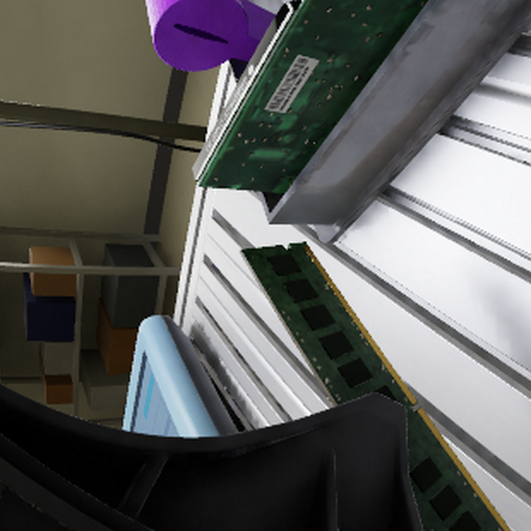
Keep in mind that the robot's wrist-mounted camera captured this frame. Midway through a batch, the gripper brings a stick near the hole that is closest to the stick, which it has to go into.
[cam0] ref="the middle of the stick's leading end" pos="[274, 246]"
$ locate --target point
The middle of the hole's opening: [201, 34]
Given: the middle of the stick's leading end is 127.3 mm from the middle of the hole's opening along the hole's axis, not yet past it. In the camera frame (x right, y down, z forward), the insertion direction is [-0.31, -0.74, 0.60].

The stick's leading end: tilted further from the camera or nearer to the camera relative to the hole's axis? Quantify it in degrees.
1.8° nearer

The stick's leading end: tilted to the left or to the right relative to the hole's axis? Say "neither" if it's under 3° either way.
Left
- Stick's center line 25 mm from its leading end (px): [311, 303]
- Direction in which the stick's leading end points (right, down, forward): [-0.50, -0.68, 0.54]
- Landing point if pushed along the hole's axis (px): [203, 34]
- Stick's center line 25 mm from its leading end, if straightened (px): [296, 309]
